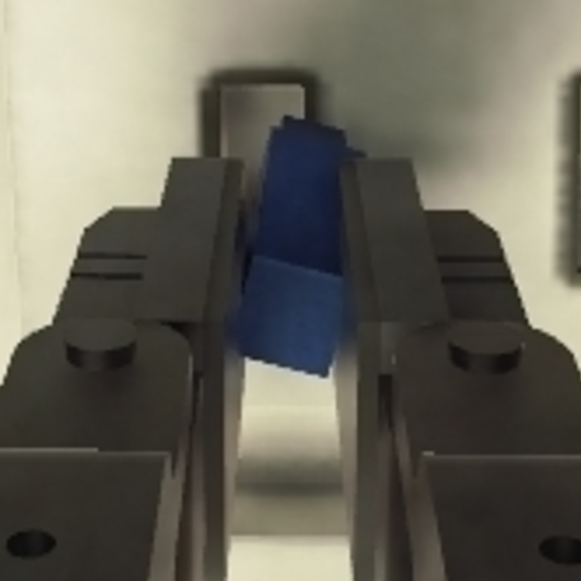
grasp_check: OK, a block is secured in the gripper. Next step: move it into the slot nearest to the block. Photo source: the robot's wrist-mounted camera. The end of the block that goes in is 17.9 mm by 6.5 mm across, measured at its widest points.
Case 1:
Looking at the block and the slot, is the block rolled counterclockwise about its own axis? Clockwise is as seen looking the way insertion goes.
No
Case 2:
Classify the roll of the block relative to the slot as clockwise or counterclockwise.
Clockwise
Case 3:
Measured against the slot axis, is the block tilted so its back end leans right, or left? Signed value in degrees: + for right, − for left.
0
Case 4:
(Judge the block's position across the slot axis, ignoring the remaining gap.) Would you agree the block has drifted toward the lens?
No
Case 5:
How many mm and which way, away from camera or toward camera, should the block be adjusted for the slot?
1.9 mm toward the camera.
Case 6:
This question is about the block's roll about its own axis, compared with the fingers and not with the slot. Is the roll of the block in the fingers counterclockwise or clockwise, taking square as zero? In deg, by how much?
Clockwise, 13°
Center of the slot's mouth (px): (264, 181)
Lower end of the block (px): (293, 203)
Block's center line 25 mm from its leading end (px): (292, 311)
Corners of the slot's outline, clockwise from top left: (220, 87), (307, 88), (307, 272), (222, 271)
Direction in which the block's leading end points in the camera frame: [0.03, -0.26, 0.96]
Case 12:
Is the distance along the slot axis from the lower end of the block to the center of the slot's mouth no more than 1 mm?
Yes
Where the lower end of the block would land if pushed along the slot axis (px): (293, 200)
